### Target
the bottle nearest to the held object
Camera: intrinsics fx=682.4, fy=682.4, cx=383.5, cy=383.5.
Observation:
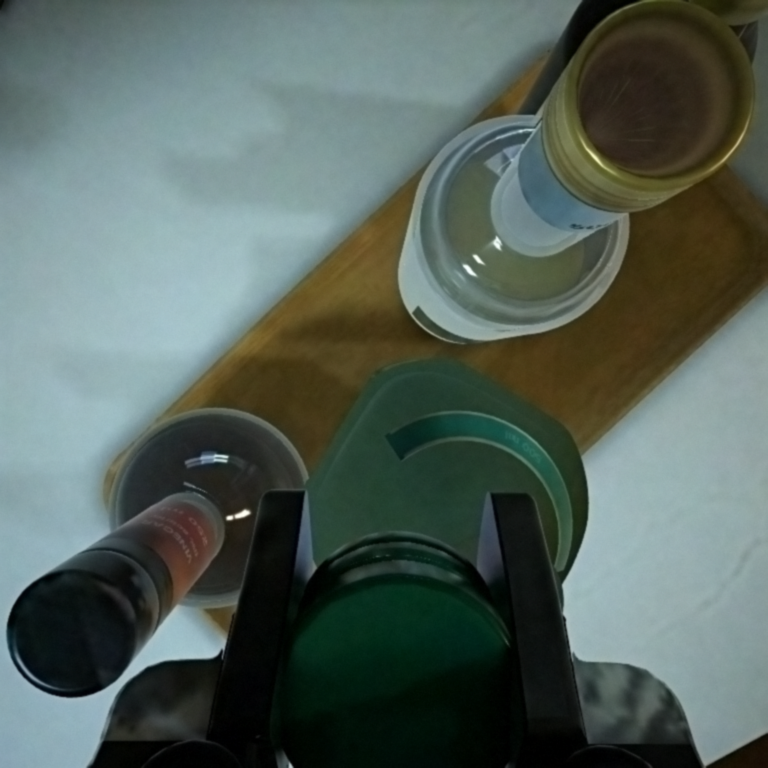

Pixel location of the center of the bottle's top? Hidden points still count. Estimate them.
(493, 602)
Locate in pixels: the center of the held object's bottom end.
(396, 628)
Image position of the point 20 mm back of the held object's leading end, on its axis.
(398, 690)
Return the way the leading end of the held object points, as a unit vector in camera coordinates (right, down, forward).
[0.00, -0.03, 1.00]
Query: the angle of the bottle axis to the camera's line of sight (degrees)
21.8°
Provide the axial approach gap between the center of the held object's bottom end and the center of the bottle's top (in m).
0.0157 m
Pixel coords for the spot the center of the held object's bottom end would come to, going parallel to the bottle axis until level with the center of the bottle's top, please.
(393, 593)
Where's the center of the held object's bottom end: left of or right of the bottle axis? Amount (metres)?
Left, 0.0167 m
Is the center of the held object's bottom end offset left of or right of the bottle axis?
Left
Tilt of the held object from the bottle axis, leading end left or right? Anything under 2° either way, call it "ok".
ok
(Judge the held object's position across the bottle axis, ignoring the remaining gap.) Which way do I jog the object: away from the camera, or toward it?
away
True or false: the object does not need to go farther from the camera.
False
